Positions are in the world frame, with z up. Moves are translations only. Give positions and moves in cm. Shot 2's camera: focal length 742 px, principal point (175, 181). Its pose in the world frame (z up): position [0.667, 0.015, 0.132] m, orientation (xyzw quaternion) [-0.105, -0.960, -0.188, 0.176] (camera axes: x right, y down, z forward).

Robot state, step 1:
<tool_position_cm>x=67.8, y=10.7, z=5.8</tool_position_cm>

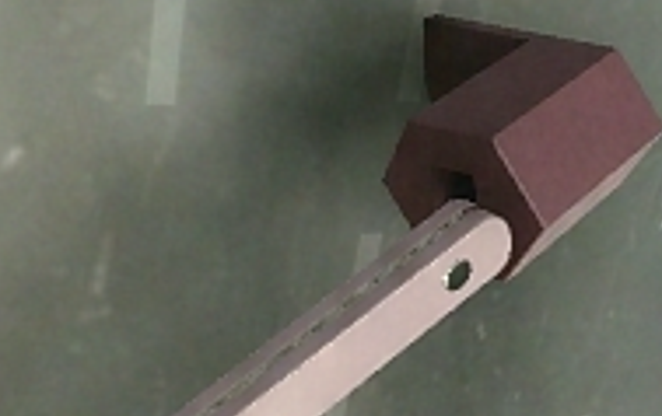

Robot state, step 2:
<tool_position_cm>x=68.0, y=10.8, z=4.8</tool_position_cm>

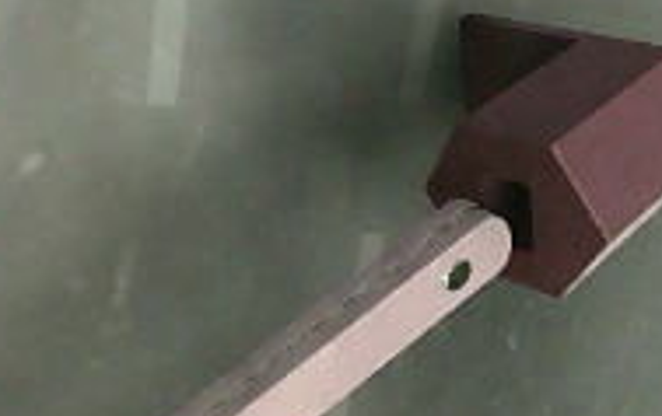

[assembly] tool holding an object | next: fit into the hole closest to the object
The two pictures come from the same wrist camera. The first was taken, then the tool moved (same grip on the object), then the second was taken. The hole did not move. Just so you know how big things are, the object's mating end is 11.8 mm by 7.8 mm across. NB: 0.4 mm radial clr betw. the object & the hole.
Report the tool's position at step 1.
x=67.8, y=10.7, z=5.8

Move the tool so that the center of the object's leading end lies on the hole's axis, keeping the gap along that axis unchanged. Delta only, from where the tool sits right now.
x=0.0, y=0.0, z=0.0
